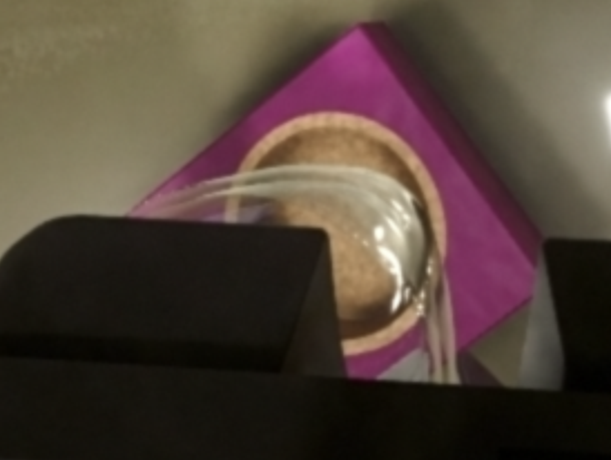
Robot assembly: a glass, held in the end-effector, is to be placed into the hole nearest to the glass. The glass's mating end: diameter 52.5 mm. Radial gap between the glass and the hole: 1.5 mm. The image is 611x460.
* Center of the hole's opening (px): (331, 231)
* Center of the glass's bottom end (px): (353, 251)
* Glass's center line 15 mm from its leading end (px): (337, 273)
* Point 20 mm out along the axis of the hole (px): (303, 254)
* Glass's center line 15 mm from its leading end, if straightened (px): (333, 270)
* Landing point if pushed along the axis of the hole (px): (354, 250)
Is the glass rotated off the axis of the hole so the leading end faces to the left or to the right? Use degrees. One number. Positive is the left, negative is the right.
3
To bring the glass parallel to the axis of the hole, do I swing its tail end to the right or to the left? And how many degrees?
Left, 3°
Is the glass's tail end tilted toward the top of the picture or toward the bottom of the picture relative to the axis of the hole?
Down
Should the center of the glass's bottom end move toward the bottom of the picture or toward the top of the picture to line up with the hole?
Up
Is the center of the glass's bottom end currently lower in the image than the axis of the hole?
Yes
